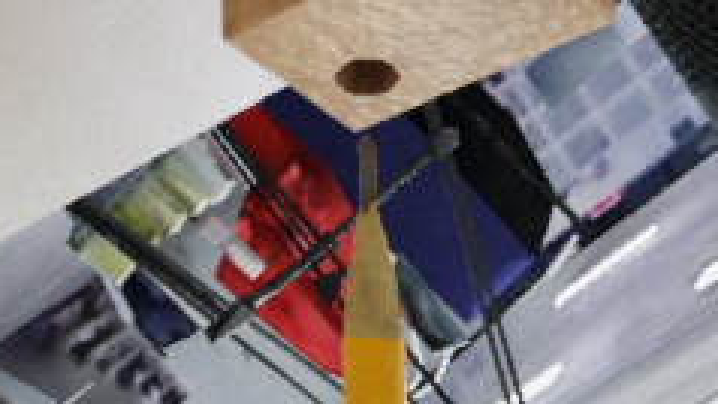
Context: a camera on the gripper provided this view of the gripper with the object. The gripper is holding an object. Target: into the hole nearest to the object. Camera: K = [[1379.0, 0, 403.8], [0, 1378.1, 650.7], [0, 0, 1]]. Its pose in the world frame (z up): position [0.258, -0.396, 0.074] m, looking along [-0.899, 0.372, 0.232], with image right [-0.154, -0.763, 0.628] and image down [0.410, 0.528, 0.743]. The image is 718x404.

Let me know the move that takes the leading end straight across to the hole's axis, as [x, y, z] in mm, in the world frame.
[-1.4, 0.5, 0.8]
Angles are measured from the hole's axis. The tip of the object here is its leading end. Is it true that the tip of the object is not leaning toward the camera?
No
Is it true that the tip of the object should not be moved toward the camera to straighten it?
Yes
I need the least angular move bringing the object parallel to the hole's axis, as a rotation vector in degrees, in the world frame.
[1, 4, -3]
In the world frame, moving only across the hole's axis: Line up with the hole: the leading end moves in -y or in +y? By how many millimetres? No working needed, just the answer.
+y, 0.5 mm
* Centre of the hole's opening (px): (367, 78)
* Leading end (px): (366, 134)
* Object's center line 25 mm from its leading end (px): (373, 335)
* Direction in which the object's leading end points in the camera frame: [-0.03, -1.00, 0.08]
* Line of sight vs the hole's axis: 58°
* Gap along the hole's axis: 8.5 mm
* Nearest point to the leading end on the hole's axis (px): (369, 141)
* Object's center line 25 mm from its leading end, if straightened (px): (373, 329)
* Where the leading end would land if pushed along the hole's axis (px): (364, 70)
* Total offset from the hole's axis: 1.7 mm
